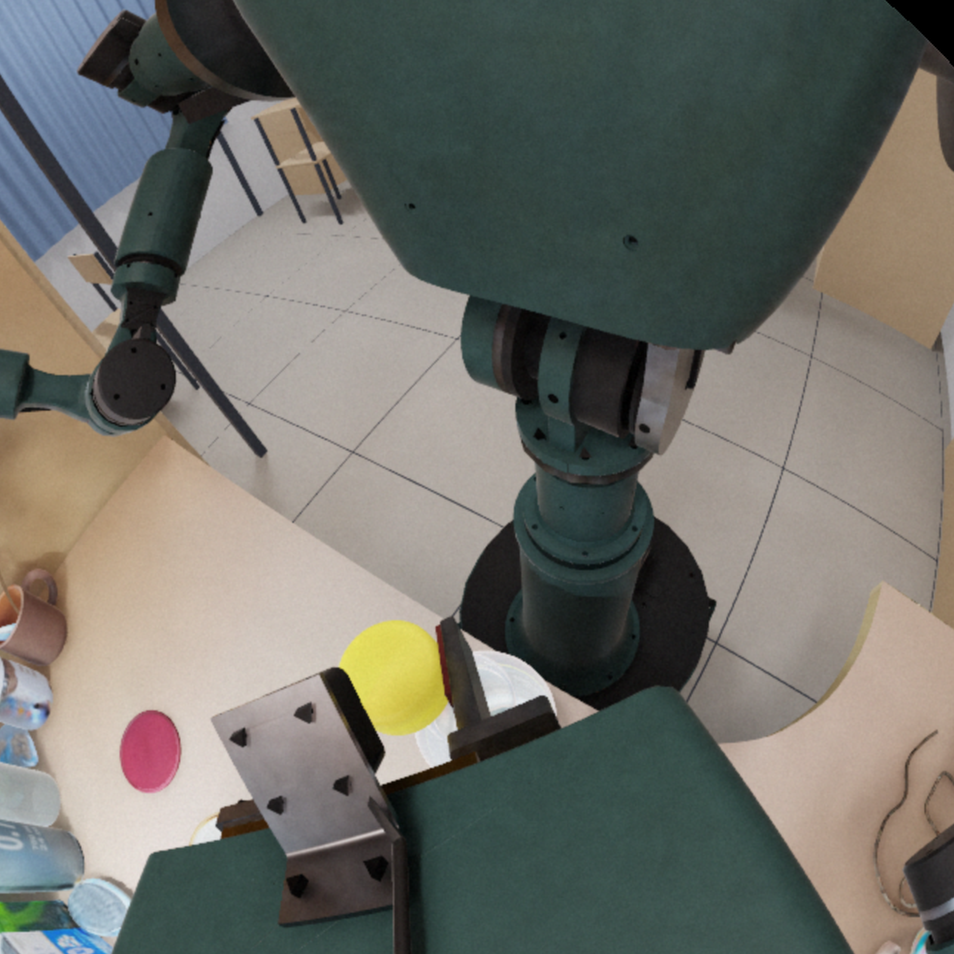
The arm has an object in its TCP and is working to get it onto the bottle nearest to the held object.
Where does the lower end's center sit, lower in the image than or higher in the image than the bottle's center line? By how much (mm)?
4.7 mm higher
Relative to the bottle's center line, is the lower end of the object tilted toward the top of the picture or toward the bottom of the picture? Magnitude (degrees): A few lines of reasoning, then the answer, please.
Lower end at (402, 684)
10 mm back along its center line: (392, 675)
If it were straight, that would be at (395, 678)
The difference has a component of 3.0 px toward the top of the picture
At about 2.69 px/mm, that's 3.0 / 2.69 = 1.1 mm
Its upper end leans asin(1.1 / 10) = 6° that way, so its lower end points toward the bottom of the picture
Answer: 6° down
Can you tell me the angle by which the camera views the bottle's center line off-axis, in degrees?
14
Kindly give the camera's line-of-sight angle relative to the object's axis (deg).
30
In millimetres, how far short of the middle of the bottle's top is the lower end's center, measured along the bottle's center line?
Unclear when looking along the axis: roughly 0 to 14 mm. A side view would settle it.
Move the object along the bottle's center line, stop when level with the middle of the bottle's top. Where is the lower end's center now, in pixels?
(410, 690)
